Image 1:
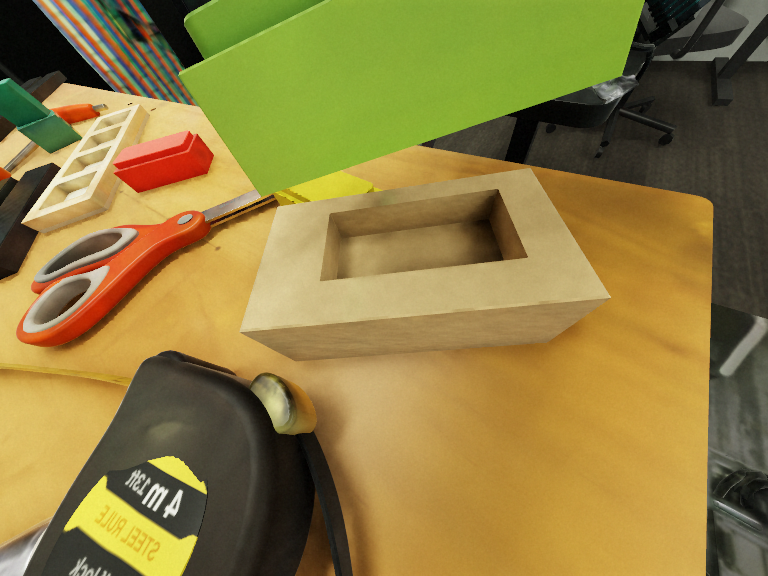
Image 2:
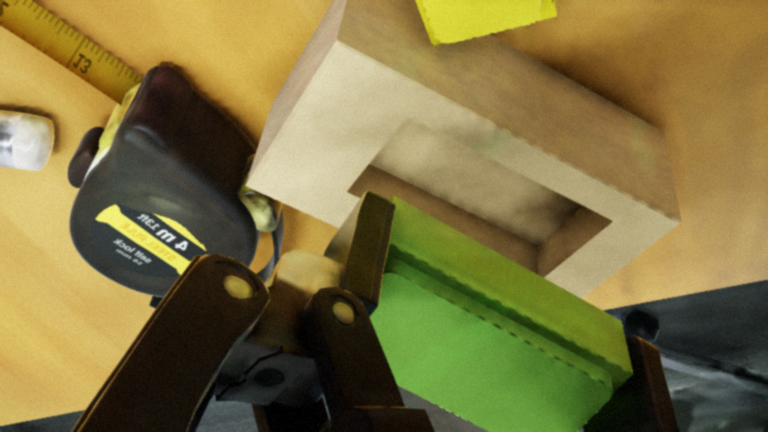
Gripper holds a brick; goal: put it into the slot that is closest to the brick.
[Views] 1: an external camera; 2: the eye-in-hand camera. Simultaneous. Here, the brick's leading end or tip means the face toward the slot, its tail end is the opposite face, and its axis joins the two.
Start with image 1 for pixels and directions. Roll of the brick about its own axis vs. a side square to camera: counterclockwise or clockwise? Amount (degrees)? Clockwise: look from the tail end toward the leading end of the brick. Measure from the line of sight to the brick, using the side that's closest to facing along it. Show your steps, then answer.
Across its leading end, its midline runs from (284, 171) to (565, 73)
Square to the camera, that would run from (286, 169) to (569, 73)
So it's rolled about 2° counterclockwise
So: 2° counterclockwise

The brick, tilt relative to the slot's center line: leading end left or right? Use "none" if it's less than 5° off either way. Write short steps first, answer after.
Leading end at (408, 127)
10 mm back along its center line: (397, 69)
If it were straight, that would be at (405, 69)
The difference has a component of 7.9 px left
At about 5.28 px/mm, that's 7.9 / 5.28 = 1.5 mm
Its tail end leans asin(1.5 / 10) = 9° that way, so its leading end points right
So: right

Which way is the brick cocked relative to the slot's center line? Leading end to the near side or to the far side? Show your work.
If it were straight, the brick would be seen about 65° from end-on
It's seen about 79° from end-on
Its tail end leans 79 - 65 = 14° to the far side, so its leading end points to the near side
So: near side

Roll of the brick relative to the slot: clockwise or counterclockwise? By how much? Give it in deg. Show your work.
Across its leading end, its midline runs from (284, 171) to (565, 73)
Matched to the slot, that would run from (285, 169) to (567, 73)
So it's rolled about 2° counterclockwise
So: 2° counterclockwise
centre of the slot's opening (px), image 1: (414, 232)
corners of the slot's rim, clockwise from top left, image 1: (328, 213), (497, 188), (529, 257), (320, 281)
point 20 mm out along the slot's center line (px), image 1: (411, 180)
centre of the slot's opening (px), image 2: (479, 206)
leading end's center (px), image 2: (473, 304)
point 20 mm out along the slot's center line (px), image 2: (476, 262)
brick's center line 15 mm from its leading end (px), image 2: (472, 343)
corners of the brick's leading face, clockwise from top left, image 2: (391, 194), (621, 320), (545, 401), (328, 289)
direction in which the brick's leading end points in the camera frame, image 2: [0.11, -0.50, 0.86]
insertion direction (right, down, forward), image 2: [0.11, -0.72, 0.68]
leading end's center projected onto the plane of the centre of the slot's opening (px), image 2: (477, 206)
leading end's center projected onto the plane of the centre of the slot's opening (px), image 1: (413, 233)
